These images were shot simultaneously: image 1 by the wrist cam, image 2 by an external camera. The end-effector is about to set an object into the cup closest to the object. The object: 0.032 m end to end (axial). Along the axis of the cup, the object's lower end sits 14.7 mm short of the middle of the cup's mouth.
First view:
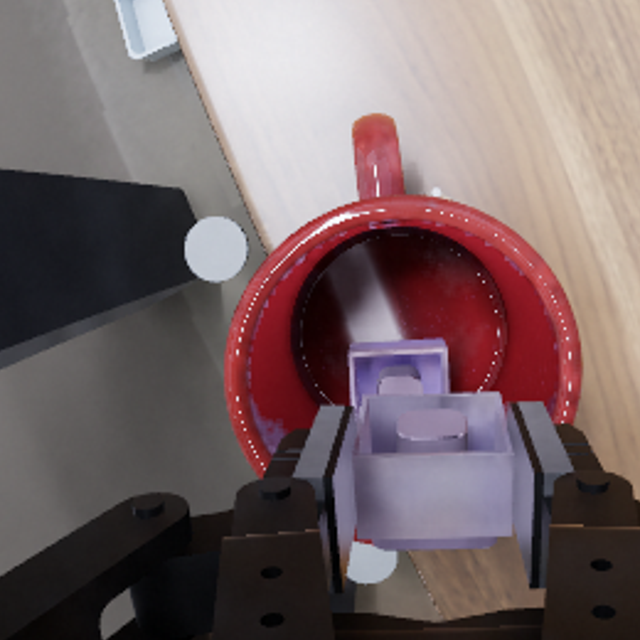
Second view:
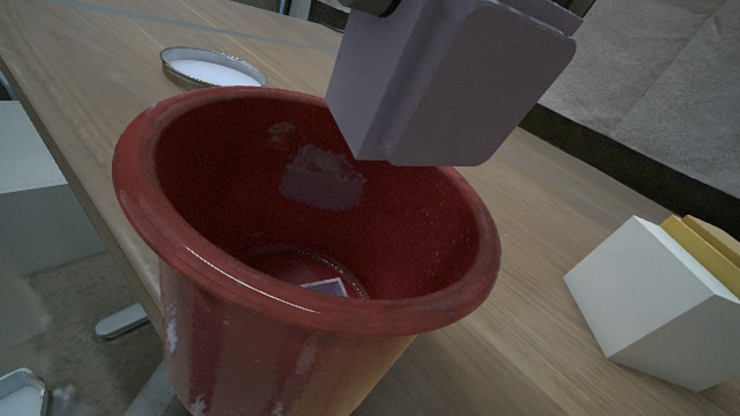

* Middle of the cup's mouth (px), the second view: (344, 162)
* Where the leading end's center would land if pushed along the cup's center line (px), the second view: (377, 184)
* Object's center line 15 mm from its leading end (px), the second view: (435, 69)
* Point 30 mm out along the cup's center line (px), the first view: (408, 411)
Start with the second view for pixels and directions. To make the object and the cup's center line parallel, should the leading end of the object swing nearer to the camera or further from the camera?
Nearer
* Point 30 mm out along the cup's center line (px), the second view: (388, 41)
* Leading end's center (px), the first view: (432, 431)
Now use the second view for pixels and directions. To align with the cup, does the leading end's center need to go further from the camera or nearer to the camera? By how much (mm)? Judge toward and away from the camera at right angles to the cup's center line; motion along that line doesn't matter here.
3.8 mm further
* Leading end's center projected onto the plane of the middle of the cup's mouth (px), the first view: (428, 414)
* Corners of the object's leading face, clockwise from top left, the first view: (362, 394), (500, 391), (499, 465), (367, 468)
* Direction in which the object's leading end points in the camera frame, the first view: [-0.05, -0.31, 0.95]
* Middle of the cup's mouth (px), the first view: (404, 380)
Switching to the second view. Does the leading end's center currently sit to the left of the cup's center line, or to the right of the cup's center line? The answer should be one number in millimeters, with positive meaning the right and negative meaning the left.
10.1
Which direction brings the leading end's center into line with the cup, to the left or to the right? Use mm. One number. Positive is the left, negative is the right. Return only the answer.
10.1
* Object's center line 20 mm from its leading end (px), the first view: (433, 470)
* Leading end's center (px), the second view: (401, 132)
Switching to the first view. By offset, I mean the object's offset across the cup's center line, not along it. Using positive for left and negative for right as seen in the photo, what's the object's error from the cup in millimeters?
-6.0 mm
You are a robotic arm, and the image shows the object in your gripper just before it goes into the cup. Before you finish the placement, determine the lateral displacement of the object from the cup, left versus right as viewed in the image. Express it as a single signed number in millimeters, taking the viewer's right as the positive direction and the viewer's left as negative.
+6.0 mm
